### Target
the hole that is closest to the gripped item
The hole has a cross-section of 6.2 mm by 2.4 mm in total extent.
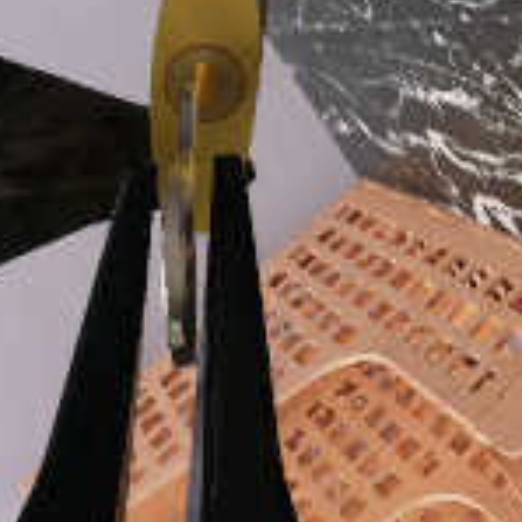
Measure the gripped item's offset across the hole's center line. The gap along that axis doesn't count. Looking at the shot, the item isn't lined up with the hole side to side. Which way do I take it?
Right
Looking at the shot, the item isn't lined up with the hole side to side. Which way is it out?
Left
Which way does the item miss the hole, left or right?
left
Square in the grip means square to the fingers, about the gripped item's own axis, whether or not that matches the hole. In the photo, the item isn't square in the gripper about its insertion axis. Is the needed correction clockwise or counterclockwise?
Clockwise
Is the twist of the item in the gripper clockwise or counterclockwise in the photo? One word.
counterclockwise
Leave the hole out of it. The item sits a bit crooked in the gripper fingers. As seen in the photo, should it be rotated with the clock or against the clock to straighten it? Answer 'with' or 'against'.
with
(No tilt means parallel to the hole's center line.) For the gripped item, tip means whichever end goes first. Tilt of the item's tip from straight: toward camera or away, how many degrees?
Toward, 5°
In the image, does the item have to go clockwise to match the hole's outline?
Yes.
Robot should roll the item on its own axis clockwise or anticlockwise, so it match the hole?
clockwise
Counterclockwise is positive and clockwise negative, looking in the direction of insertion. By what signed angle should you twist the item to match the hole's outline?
-9°
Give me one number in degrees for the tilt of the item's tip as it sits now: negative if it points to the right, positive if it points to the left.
+6°
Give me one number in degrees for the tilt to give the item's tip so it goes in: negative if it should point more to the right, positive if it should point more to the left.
-6°
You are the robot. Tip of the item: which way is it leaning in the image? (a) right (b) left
b
